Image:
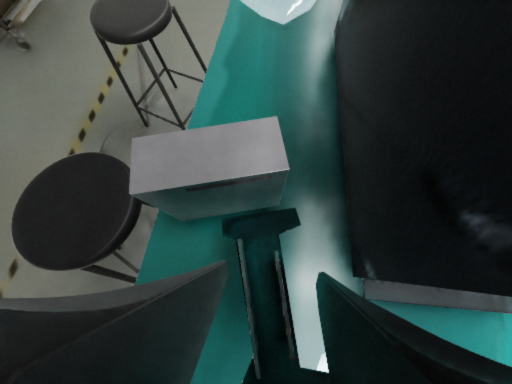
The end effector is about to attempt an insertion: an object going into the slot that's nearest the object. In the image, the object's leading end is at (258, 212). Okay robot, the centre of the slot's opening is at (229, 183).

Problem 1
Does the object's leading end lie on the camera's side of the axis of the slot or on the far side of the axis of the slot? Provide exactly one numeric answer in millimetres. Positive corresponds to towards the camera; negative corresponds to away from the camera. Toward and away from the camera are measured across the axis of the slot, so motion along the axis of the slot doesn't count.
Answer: -11.5
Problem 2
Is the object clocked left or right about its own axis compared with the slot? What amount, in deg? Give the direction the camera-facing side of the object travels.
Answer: 2.0 degrees left
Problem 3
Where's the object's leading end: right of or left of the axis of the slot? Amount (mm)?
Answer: 15.3 mm right
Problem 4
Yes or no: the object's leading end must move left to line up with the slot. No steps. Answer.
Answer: Yes
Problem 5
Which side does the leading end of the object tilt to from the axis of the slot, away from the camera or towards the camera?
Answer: Away
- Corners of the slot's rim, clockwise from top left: (184, 188), (271, 175), (271, 178), (188, 191)
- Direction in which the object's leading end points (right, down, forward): [-0.15, -0.89, 0.43]
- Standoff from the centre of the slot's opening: 17.7 mm
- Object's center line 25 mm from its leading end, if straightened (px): (264, 252)
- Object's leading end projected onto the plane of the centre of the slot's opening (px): (253, 186)
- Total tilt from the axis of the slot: 6.0 degrees
